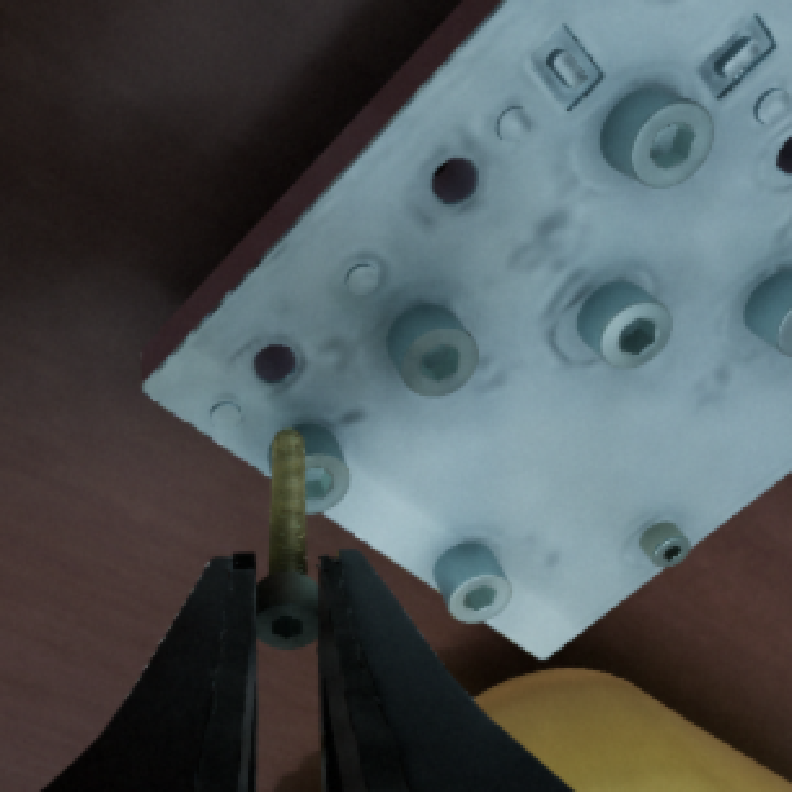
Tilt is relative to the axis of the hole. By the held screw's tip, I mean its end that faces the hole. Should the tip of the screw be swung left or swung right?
It should be swung left.
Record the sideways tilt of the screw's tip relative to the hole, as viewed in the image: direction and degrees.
Right, 10.7°
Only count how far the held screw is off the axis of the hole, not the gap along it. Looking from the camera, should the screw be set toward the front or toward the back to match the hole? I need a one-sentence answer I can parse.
It should be set toward the front.
